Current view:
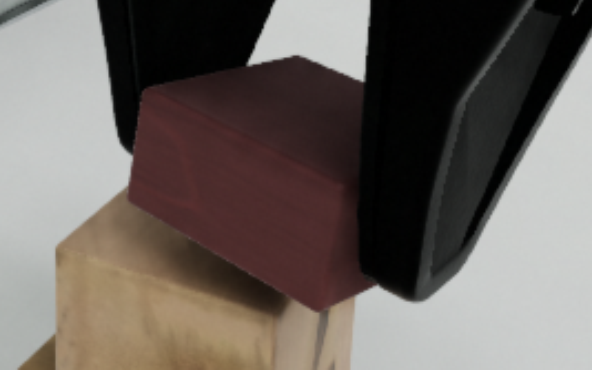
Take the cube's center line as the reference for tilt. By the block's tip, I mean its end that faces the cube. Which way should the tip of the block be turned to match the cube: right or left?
Right

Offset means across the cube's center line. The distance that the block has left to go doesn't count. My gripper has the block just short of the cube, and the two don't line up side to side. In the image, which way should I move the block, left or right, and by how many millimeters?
Left, 10 mm

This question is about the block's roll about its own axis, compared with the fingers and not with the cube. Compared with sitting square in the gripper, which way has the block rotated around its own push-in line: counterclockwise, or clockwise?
It has rotated clockwise, by 2 degrees.

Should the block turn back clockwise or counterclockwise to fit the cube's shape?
counterclockwise

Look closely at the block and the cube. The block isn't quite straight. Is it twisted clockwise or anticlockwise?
clockwise

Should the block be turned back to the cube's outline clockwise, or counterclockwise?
counterclockwise

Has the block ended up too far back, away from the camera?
No

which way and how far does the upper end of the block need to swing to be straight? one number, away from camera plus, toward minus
-5°

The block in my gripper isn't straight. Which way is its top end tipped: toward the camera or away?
Away from the camera.
